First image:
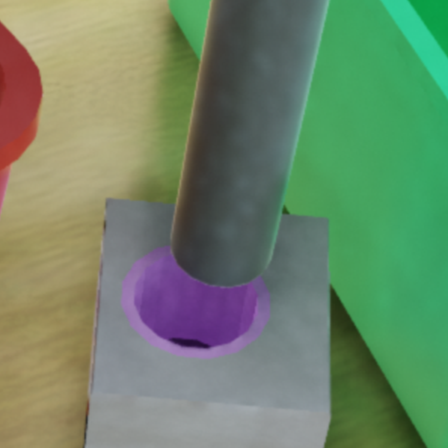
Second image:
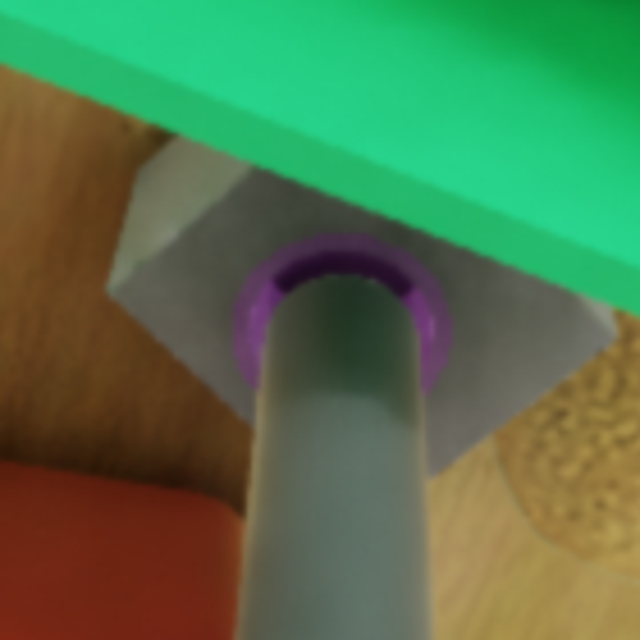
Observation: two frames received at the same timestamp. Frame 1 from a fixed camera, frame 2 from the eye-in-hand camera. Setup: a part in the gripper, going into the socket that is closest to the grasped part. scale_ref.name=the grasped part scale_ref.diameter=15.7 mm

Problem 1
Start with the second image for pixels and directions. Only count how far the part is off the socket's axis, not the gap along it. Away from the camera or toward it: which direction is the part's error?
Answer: Toward the camera.
